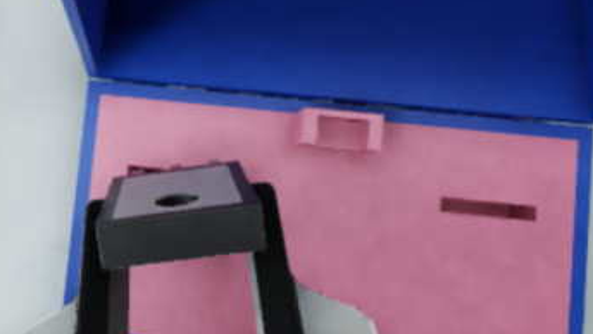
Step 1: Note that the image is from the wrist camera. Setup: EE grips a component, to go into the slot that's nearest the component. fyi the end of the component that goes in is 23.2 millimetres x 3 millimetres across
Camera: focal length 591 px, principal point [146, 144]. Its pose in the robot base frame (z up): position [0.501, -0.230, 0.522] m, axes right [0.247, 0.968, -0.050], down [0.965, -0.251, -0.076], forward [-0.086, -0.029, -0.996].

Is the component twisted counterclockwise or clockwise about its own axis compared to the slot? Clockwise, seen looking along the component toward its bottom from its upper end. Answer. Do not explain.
counterclockwise
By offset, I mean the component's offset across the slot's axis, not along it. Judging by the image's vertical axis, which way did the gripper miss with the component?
Up
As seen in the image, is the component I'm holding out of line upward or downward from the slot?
upward
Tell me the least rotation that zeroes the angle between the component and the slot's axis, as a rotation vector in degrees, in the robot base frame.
[-3, -16, 0]
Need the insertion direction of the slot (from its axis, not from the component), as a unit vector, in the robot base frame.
[0.00, 0.00, -1.00]
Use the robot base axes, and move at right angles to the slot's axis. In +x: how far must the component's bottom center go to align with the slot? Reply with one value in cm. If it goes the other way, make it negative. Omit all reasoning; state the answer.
0.2
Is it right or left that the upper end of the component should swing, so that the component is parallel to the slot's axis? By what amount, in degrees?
1 degree left
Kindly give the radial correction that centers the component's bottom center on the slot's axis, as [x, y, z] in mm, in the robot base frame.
[2.2, -1.8, 0.0]
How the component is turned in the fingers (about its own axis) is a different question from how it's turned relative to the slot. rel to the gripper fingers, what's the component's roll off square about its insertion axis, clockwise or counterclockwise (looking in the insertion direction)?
counterclockwise
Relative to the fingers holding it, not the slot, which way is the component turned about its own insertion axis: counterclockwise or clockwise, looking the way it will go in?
Counterclockwise
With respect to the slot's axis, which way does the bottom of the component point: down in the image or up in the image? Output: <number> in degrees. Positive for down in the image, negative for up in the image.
-16
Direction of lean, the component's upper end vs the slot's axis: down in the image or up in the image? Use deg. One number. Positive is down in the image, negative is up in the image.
16
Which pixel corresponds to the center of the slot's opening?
[171, 176]
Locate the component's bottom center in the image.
[176, 166]
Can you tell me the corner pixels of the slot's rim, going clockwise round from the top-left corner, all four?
[127, 163], [218, 173], [216, 188], [125, 179]
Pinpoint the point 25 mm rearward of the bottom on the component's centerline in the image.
[177, 192]
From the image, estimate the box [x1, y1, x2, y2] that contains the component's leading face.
[135, 158, 216, 175]
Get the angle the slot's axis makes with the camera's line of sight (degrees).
1
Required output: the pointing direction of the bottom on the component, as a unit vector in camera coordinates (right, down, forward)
[0.03, -0.20, 0.98]
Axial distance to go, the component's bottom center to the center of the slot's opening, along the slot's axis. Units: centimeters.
Unclear when looking along the axis: about 0 to 1.3 cm. A side view would help.
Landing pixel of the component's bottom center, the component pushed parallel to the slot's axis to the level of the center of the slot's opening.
[176, 167]
